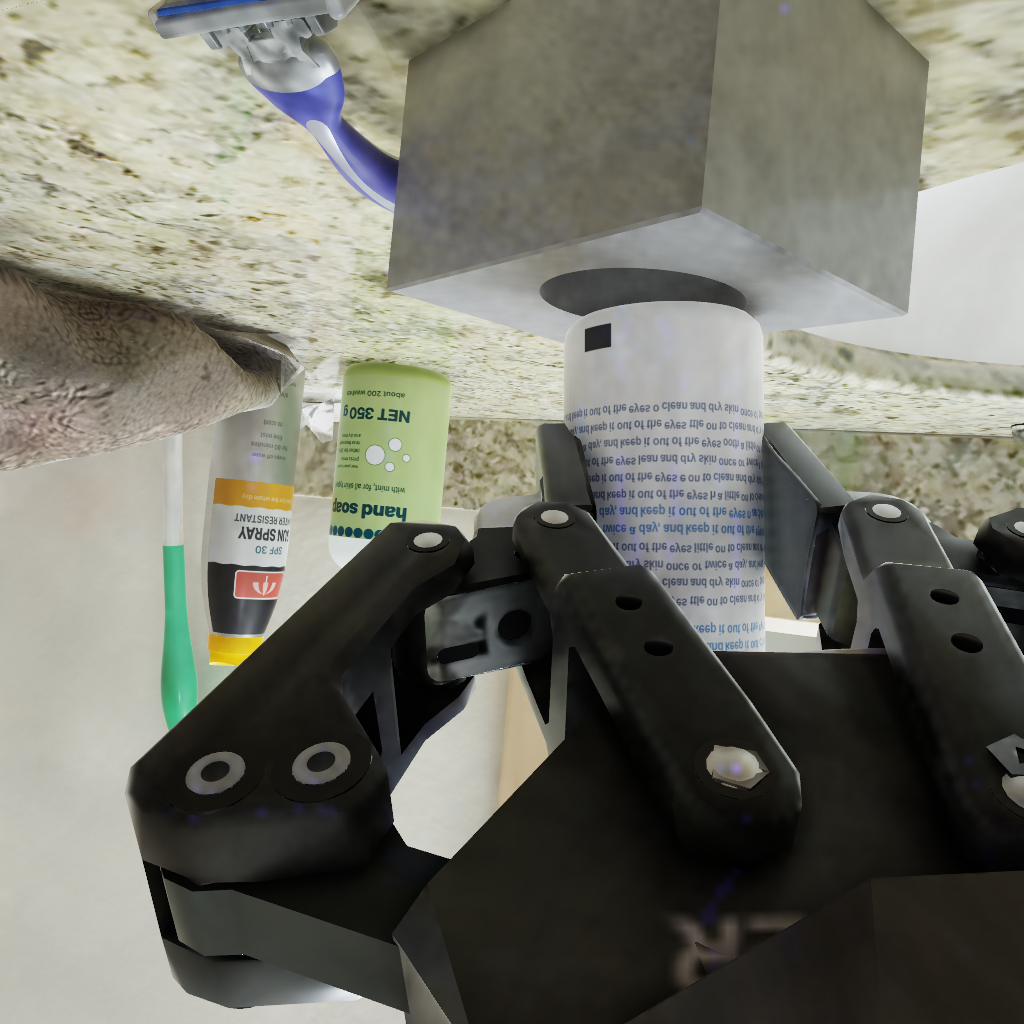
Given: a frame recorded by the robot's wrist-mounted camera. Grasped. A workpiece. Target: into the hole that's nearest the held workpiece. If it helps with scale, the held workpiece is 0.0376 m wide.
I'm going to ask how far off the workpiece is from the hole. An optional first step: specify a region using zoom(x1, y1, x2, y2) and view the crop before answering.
zoom(360, 210, 850, 700)
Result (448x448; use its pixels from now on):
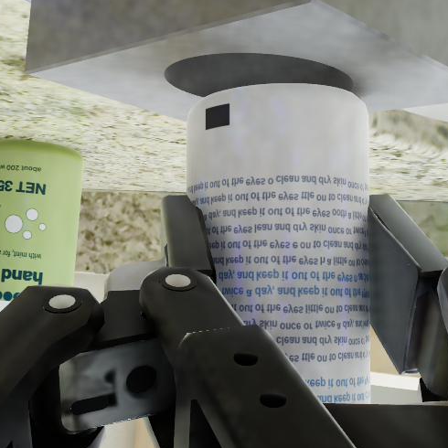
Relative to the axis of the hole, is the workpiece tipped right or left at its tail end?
right
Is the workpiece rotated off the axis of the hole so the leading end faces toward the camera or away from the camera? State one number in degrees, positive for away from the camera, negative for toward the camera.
0.3
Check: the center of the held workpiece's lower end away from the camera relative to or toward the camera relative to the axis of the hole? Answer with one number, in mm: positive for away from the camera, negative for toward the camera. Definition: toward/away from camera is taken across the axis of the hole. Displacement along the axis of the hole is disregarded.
5.2
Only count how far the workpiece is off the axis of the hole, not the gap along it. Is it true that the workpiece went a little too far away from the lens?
Yes
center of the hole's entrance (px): (257, 82)
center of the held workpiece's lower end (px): (275, 102)
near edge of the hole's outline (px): (258, 53)
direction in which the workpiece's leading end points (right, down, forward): [0.01, -1.00, 0.04]
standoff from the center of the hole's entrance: 2.7 mm
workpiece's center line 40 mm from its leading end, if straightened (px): (258, 292)
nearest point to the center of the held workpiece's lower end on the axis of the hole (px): (255, 95)
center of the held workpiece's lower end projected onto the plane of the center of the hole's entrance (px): (276, 89)
